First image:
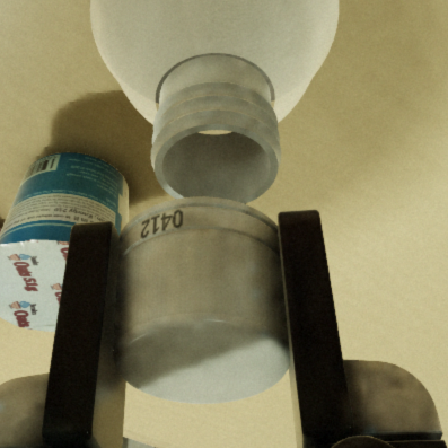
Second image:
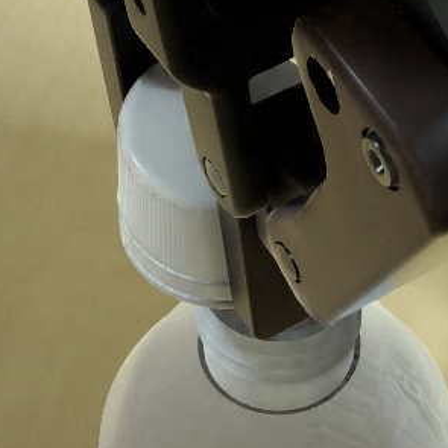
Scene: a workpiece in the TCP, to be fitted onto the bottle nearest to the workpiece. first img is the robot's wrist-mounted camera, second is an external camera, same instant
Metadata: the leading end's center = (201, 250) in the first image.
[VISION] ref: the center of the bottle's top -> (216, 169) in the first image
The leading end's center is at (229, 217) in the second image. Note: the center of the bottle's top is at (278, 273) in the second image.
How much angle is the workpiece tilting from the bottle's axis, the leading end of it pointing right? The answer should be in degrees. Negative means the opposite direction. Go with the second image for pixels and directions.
0

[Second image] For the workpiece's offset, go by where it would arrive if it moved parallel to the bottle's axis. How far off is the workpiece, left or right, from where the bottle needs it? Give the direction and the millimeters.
7 mm left

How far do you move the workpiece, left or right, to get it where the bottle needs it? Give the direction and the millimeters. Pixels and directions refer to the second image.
7 mm right

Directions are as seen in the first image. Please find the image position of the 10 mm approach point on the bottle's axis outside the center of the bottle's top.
(216, 207)

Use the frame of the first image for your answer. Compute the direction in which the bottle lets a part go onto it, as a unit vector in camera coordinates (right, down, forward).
[0.02, -0.68, 0.73]

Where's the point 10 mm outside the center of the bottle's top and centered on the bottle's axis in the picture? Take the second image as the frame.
(278, 236)

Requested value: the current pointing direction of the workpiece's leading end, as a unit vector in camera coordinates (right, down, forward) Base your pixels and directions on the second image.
[-0.06, 0.55, 0.83]

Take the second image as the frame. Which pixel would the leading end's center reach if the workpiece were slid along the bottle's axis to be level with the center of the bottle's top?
(231, 273)

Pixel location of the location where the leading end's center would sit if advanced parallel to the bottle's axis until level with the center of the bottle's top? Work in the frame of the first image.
(201, 191)
